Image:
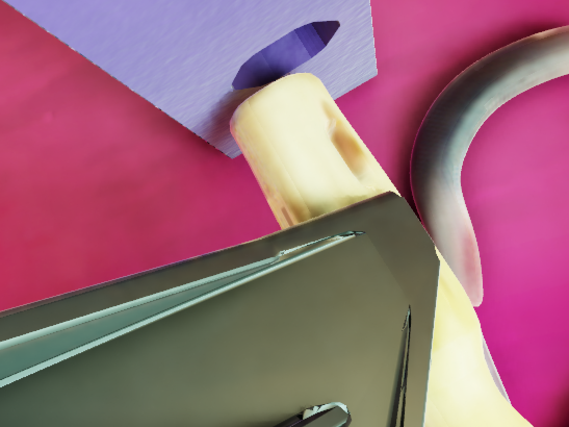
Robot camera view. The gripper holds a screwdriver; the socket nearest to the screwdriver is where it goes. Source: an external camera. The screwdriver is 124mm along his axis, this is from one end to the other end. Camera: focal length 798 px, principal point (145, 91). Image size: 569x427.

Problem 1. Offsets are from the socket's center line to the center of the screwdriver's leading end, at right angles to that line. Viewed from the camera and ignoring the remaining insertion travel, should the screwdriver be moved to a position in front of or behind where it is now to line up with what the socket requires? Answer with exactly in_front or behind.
in_front

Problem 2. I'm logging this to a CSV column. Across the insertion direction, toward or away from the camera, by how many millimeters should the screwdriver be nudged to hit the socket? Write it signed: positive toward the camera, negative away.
4.9

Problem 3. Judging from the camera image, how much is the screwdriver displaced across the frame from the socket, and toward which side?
5.8 mm toward the left

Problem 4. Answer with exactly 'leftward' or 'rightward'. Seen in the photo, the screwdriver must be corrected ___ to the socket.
rightward

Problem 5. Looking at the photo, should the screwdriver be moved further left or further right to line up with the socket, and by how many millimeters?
Further right, 5.8 mm
